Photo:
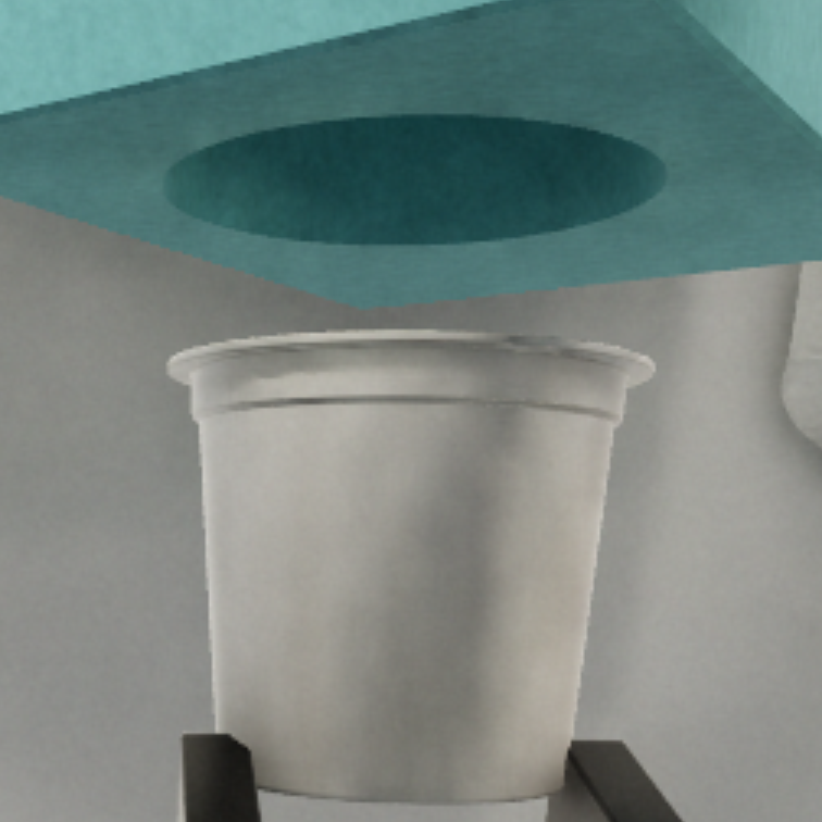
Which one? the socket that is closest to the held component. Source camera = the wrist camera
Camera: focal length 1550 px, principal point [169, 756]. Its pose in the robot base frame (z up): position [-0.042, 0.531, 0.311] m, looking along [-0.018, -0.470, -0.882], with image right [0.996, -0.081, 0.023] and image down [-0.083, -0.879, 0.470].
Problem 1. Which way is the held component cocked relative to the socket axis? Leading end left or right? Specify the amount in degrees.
0°
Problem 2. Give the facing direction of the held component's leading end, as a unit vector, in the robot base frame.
[0.11, 0.92, -0.37]
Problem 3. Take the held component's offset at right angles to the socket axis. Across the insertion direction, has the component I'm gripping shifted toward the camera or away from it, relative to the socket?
It has shifted toward the camera.
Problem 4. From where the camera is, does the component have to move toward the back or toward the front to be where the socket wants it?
back
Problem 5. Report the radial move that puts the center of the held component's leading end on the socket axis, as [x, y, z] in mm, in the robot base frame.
[0.6, -2.6, -6.3]
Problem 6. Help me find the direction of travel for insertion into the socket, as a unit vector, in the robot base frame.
[0.10, 0.92, -0.37]
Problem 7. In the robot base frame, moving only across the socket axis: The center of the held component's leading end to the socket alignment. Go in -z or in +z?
-z
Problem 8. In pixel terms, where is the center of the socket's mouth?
[408, 190]
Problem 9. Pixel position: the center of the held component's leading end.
[405, 368]
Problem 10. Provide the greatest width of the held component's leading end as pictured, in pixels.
485
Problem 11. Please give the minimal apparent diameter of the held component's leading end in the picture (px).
67
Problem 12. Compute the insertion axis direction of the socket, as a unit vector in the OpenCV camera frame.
[0.02, -0.99, -0.11]
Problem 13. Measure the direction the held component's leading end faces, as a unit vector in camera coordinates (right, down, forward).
[0.02, -0.99, -0.11]
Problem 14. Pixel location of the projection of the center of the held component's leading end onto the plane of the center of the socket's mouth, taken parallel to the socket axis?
[411, 173]
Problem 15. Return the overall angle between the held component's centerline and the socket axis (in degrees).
0
